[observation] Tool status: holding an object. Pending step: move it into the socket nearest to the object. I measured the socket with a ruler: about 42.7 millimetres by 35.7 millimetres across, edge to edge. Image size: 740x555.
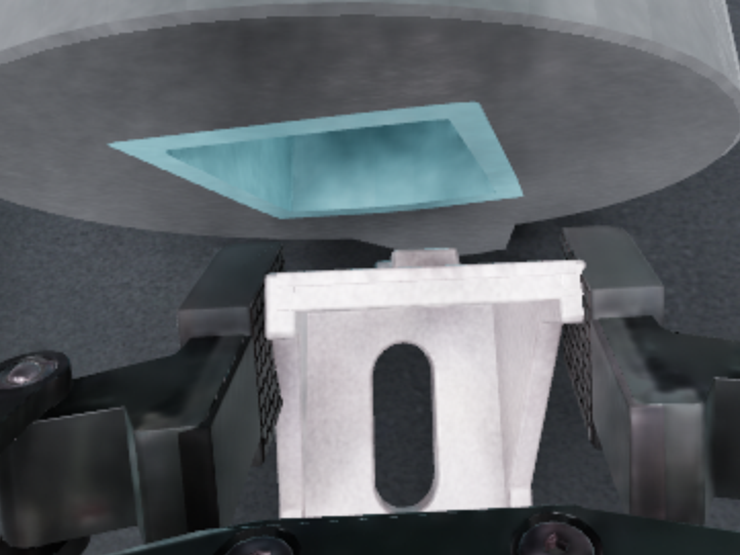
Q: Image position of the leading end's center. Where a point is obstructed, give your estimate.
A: (410, 255)
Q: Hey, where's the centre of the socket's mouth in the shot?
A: (355, 176)
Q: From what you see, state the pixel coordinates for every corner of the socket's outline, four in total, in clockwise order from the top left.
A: (158, 150), (448, 117), (500, 195), (294, 214)
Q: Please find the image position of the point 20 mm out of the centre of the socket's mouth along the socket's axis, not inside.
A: (355, 325)
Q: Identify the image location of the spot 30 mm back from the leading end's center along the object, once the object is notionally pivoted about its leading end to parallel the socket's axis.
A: (417, 513)
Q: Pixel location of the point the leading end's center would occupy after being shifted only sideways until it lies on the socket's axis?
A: (355, 259)
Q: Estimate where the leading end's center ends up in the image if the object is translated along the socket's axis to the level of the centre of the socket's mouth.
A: (407, 171)
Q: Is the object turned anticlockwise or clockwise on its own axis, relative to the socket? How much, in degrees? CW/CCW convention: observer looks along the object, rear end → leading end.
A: clockwise, 20°
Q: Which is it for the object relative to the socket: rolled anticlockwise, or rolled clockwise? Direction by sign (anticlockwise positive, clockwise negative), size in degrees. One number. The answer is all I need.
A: -20
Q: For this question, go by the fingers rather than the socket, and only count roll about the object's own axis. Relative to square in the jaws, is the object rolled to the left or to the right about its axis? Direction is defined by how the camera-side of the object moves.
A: right
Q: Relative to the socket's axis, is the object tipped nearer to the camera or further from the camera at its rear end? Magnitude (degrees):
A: further, 6°
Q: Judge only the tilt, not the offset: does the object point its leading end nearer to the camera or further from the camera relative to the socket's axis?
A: nearer
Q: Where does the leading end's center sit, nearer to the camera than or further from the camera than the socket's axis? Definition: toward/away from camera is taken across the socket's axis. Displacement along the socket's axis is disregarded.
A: nearer
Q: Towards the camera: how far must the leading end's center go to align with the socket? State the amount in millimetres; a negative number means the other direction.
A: -2.0
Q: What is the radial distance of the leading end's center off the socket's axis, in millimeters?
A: 7.6 mm
